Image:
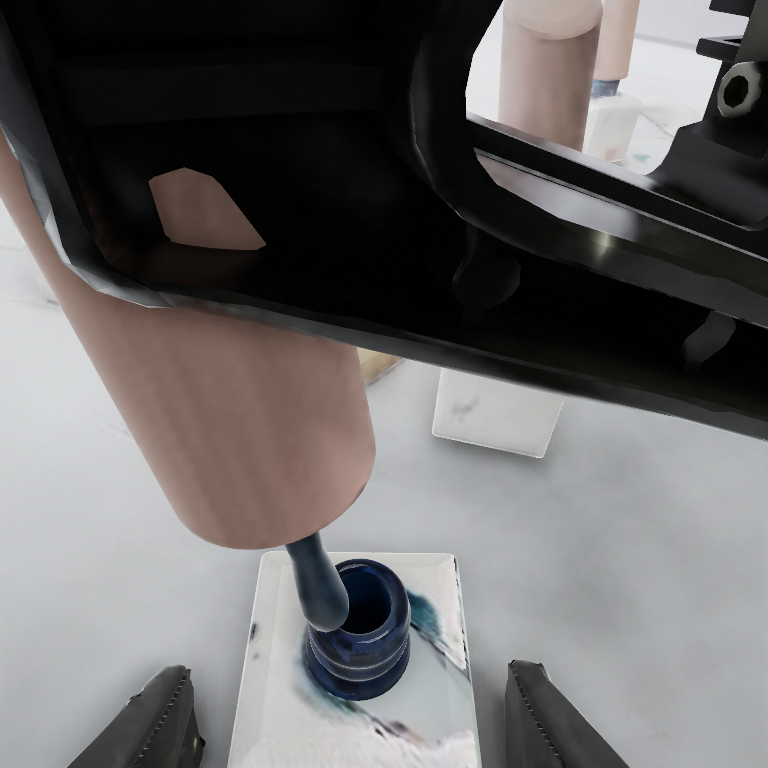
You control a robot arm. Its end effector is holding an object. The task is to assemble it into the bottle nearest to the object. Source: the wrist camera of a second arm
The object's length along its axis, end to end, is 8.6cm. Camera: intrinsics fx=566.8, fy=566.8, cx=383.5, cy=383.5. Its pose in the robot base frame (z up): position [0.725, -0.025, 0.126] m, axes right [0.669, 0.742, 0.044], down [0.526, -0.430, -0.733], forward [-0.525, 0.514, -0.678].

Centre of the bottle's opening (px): (359, 598)
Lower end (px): (330, 616)
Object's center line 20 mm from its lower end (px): (288, 500)
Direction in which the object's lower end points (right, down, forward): [0.11, 0.74, 0.66]
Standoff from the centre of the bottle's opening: 4.7 mm
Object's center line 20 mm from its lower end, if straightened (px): (325, 503)
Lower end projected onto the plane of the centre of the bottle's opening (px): (330, 635)
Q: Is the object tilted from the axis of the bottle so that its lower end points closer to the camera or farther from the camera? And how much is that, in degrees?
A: 1° closer
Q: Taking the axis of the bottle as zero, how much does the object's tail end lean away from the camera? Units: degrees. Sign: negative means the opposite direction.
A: 1
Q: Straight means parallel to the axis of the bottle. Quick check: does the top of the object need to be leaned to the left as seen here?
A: No.
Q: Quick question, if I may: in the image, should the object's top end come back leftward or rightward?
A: It should come back 9° rightward.
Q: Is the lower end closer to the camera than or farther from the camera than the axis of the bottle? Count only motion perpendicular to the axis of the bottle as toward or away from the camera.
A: Closer
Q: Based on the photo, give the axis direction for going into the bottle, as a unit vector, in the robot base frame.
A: [0.00, 0.00, -1.00]
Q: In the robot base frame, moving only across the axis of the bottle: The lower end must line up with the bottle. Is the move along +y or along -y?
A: +y
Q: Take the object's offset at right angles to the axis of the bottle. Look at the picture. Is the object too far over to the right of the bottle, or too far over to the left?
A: left
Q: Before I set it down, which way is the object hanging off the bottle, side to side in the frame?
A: Left
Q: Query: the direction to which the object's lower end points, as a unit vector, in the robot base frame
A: [0.11, 0.10, -0.99]
